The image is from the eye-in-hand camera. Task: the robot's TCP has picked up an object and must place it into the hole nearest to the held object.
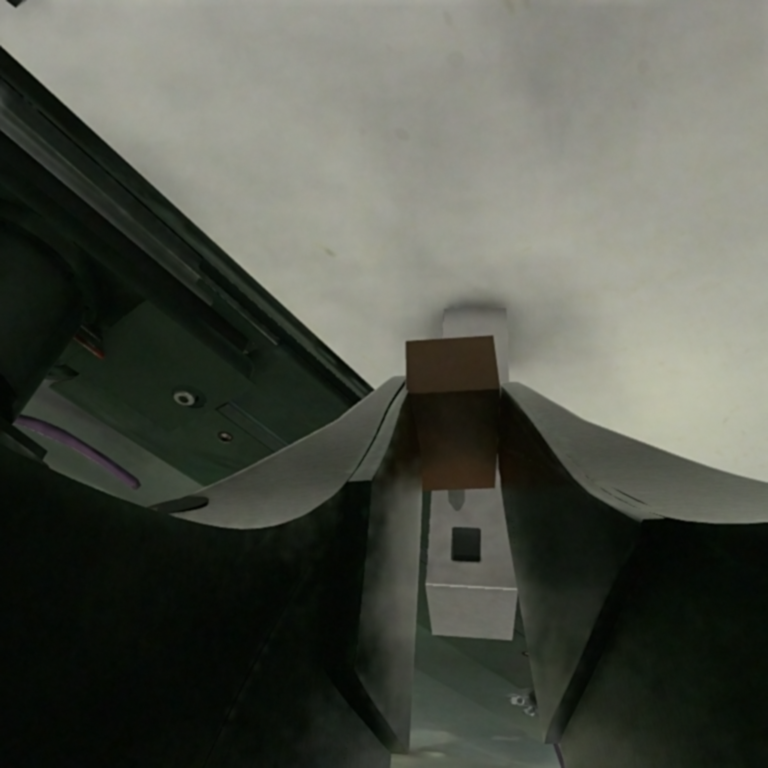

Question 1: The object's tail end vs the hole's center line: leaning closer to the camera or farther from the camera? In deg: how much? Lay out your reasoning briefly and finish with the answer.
If it were straight, the object would be seen about 32° from end-on
It's seen about 28° from end-on
Its tail end leans 32 - 28 = 4° closer to the camera, so its leading end points farther from the camera
Final answer: Closer, 4°

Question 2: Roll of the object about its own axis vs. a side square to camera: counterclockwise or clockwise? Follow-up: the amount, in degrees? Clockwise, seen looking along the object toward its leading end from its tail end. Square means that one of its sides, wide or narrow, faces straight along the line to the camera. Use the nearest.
Counterclockwise, 1°

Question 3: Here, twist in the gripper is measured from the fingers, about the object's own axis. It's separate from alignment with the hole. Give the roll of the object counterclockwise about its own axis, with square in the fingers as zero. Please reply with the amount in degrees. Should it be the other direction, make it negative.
1

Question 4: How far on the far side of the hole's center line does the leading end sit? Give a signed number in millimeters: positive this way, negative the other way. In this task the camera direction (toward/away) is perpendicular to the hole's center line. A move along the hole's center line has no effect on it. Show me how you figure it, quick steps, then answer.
Leading end at (456, 504), hole at (465, 544)
Gap along the axis ≈ 31.3 mm
Pushed straight in, it lands at (459, 562)
Its miss has a component of 18.5 px closer to the camera
Scale that way ≈ 3.18 px/mm
Offset = 18.5 / 3.18 = 5.8 mm
Final answer: -5.8

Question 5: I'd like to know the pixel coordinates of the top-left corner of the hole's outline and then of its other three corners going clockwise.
(451, 526), (480, 527), (480, 562), (450, 561)

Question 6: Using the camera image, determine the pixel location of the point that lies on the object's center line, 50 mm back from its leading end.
(451, 375)

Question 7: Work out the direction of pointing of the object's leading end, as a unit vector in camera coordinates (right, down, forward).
[0.11, 0.64, 0.76]

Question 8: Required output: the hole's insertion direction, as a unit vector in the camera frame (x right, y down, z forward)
[0.11, 0.68, 0.73]

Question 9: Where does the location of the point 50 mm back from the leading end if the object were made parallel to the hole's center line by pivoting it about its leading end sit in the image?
(450, 364)
